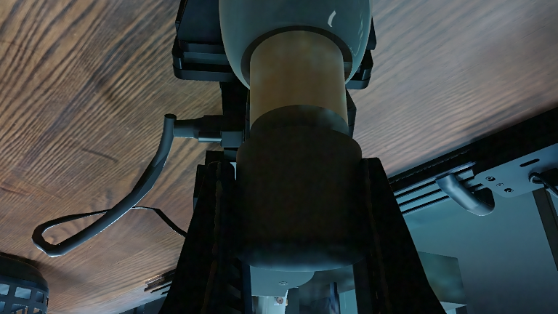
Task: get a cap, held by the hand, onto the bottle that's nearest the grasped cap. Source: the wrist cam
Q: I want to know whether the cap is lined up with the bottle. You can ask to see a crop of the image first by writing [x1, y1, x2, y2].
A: [190, 94, 410, 314]
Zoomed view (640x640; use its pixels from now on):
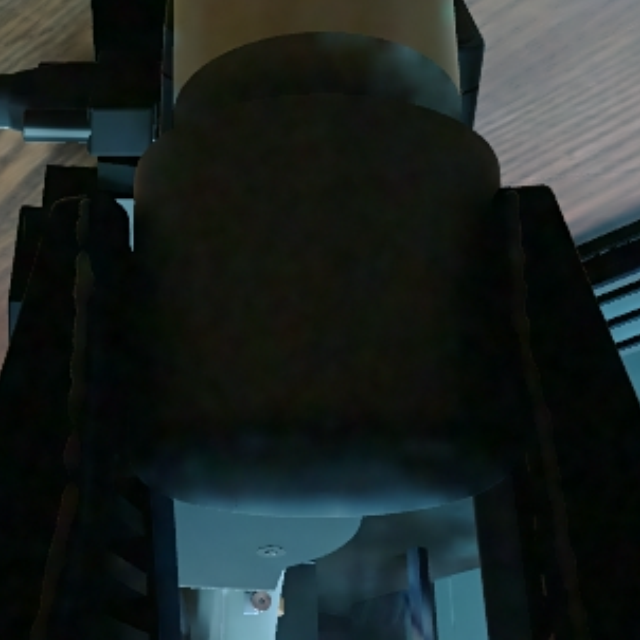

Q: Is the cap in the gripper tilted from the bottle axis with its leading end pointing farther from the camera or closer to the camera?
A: closer

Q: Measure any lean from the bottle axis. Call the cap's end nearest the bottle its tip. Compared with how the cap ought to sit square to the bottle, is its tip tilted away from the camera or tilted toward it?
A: Toward it

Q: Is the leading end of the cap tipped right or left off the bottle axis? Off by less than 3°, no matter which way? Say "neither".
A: neither

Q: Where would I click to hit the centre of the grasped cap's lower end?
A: [316, 184]

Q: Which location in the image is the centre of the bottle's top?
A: [317, 128]

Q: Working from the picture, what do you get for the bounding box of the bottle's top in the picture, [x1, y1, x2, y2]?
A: [175, 42, 461, 199]

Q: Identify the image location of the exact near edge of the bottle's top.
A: [314, 40]

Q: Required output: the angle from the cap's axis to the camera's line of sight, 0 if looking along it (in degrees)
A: 63.7°

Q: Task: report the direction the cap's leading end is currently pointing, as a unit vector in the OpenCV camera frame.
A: [0.00, -0.90, 0.44]

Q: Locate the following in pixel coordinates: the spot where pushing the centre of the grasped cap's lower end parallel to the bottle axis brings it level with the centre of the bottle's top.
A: [314, 129]

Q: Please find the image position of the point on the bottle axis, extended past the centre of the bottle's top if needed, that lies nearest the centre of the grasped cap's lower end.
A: [318, 182]

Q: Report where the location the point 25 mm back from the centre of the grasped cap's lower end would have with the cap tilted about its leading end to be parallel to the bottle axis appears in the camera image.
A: [325, 455]
